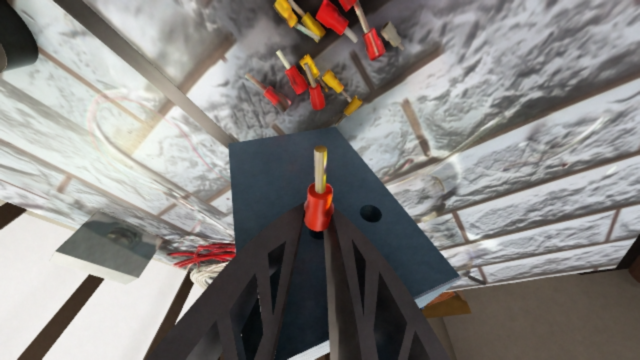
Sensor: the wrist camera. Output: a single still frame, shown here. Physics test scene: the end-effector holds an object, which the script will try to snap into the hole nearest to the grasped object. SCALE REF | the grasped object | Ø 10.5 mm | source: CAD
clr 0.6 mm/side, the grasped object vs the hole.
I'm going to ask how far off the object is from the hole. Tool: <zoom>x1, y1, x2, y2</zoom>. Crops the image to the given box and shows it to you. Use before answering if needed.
<zoom>240, 150, 440, 350</zoom>
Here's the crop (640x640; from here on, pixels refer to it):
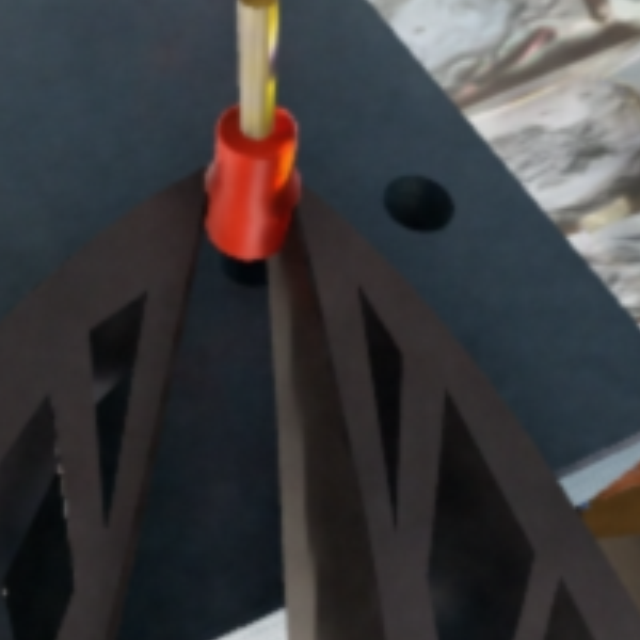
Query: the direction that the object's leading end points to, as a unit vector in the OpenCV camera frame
[-0.05, 0.72, 0.69]
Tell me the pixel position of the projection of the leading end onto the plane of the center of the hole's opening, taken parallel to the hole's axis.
(246, 311)
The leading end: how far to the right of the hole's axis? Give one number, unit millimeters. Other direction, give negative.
-0.7
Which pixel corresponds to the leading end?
(249, 222)
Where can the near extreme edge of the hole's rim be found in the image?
(252, 286)
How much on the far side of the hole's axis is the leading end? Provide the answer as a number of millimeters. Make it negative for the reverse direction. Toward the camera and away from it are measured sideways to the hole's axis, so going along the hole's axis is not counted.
-9.8
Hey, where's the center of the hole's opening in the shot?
(254, 252)
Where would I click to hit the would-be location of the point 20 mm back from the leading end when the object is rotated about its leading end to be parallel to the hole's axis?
(254, 102)
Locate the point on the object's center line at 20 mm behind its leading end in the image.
(259, 103)
